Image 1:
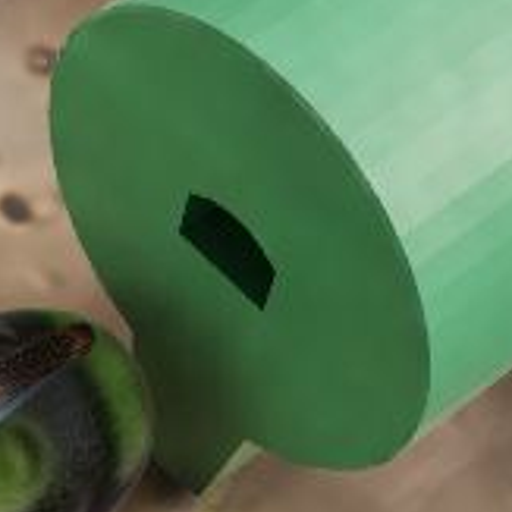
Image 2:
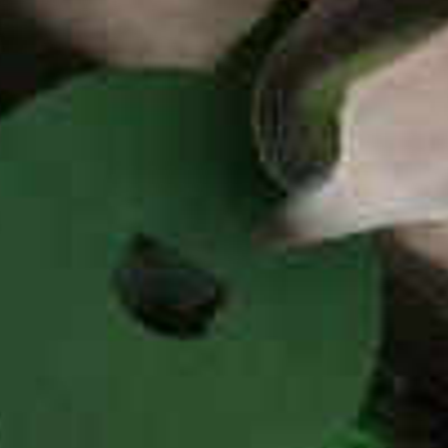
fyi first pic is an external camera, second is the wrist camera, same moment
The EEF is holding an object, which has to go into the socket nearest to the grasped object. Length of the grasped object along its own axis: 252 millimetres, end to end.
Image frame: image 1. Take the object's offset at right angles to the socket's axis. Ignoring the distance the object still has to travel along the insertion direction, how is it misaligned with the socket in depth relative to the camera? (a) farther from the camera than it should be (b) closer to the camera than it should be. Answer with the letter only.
a
